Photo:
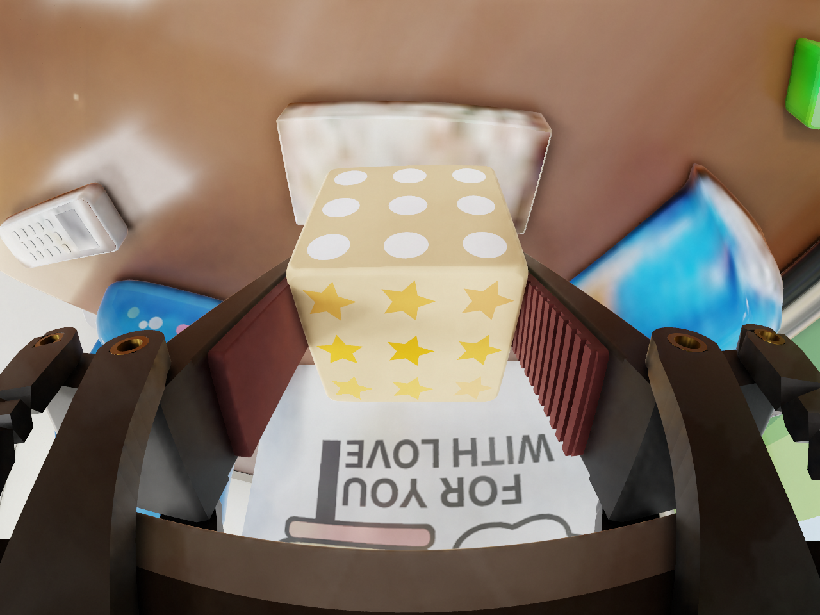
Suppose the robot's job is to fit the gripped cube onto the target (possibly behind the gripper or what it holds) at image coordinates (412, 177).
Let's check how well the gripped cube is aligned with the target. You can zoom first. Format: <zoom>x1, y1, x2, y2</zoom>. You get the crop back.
<zoom>140, 50, 630, 540</zoom>
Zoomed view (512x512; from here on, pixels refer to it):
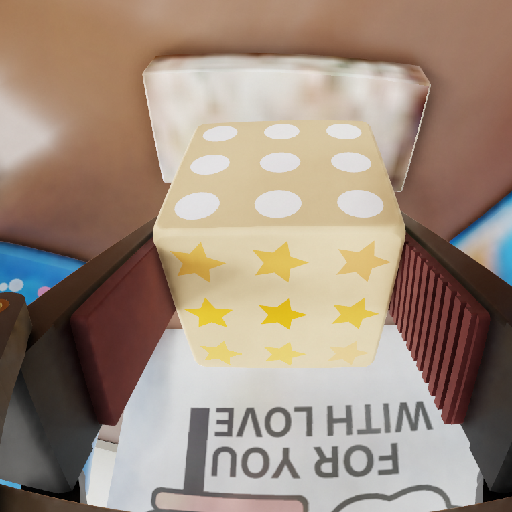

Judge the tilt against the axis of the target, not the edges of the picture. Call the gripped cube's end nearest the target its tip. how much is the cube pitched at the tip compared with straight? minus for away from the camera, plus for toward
-6.0°

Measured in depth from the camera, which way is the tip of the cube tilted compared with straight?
Away from the camera

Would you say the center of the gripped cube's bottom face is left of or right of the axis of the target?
right

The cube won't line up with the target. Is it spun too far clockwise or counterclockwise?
It's spun 3.4° too far counterclockwise.

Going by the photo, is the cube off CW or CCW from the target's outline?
It's off 3.4° CCW.

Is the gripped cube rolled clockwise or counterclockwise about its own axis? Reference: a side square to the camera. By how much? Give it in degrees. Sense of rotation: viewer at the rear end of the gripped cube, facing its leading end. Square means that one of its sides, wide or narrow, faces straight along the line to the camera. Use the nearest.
counterclockwise, 2.9 degrees
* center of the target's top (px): [284, 133]
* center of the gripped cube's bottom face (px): [284, 190]
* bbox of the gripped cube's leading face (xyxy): [196, 119, 369, 249]
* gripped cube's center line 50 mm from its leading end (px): [281, 296]
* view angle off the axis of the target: 32.0 degrees
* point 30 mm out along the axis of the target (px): [282, 175]
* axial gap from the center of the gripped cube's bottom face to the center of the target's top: 38.1 mm
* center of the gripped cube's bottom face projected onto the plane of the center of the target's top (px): [287, 134]
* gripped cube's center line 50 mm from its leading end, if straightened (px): [279, 308]
